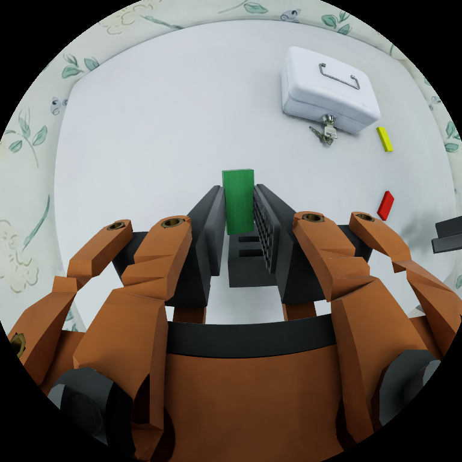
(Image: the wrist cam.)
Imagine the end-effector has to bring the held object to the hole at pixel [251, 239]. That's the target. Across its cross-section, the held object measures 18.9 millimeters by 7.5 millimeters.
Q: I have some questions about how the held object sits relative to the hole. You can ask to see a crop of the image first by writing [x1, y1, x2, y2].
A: [150, 130, 280, 260]
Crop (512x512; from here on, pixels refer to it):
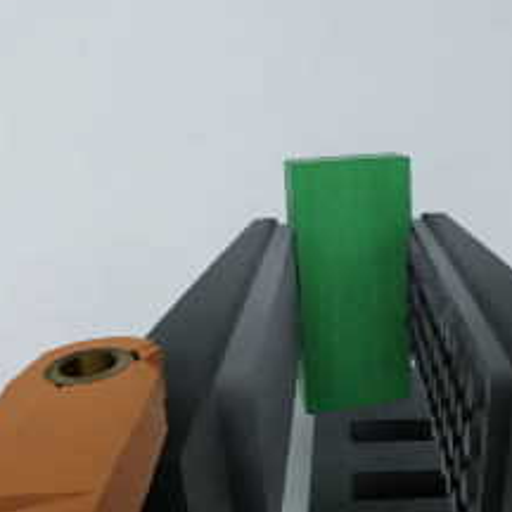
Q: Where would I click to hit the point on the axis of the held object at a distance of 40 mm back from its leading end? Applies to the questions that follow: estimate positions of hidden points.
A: x=347, y=172
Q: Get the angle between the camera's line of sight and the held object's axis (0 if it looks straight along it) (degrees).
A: 62°
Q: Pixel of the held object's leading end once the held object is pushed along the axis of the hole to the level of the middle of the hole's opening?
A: x=355, y=441
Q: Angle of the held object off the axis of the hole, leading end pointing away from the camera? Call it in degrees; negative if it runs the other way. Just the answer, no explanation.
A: 0
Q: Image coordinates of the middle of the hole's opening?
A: x=401, y=430
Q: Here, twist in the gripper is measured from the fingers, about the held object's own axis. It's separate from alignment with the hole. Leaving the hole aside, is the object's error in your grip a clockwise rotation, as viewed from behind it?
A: No
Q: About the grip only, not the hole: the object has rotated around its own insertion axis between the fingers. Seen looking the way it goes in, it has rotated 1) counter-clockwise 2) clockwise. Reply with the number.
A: 1
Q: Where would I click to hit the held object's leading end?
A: x=354, y=398
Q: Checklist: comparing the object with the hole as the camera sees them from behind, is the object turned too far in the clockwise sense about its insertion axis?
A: No
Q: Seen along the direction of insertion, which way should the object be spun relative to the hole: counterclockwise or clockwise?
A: It should be spun clockwise.
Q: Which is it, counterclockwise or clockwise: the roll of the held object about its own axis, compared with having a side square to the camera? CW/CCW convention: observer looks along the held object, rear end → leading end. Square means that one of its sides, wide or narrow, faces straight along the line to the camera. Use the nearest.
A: counterclockwise
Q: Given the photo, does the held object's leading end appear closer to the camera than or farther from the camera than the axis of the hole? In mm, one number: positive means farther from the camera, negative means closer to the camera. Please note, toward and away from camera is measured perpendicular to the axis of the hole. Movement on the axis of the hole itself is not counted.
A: -4.0
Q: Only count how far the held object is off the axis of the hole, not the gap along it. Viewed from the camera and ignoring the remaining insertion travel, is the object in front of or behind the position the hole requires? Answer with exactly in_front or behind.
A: in_front
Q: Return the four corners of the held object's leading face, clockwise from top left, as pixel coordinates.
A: x=298, y=397, x=398, y=382, x=411, y=400, x=307, y=416
